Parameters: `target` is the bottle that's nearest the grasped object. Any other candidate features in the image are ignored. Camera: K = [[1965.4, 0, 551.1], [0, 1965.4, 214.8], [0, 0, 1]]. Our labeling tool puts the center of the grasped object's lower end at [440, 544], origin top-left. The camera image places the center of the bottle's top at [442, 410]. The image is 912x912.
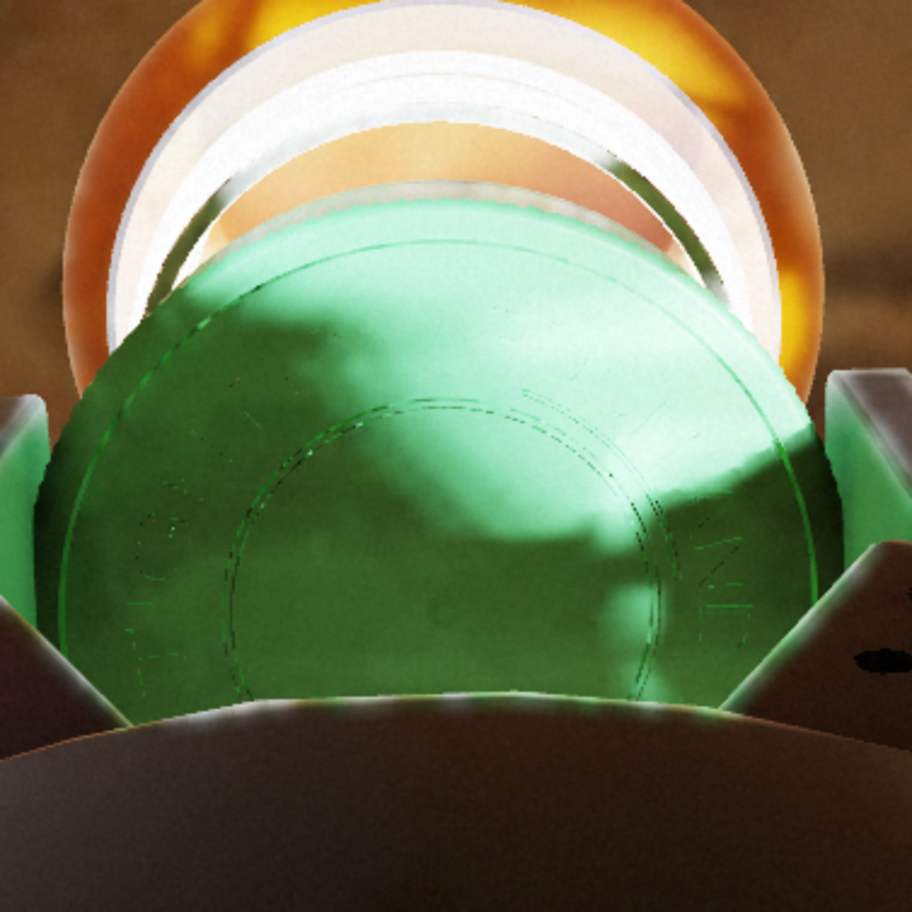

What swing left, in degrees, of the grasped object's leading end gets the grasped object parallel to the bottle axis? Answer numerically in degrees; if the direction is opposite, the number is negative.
-1
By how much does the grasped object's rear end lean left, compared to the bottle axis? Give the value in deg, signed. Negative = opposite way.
-1
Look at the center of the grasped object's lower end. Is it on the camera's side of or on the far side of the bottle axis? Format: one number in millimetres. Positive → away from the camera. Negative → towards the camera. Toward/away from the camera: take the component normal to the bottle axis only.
+9.8
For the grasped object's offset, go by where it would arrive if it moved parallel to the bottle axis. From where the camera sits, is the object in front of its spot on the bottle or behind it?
behind
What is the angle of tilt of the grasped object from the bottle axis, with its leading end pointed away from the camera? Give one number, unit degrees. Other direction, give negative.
+3
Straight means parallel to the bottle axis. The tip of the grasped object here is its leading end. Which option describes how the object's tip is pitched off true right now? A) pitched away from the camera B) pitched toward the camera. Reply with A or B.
A
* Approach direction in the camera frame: [-0.04, -0.18, 0.98]
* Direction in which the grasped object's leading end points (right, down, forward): [-0.06, -0.14, 0.99]
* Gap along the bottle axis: 10.8 mm
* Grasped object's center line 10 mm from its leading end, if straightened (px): [439, 583]
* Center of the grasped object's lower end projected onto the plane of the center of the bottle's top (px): [442, 506]
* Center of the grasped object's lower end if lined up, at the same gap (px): [441, 442]
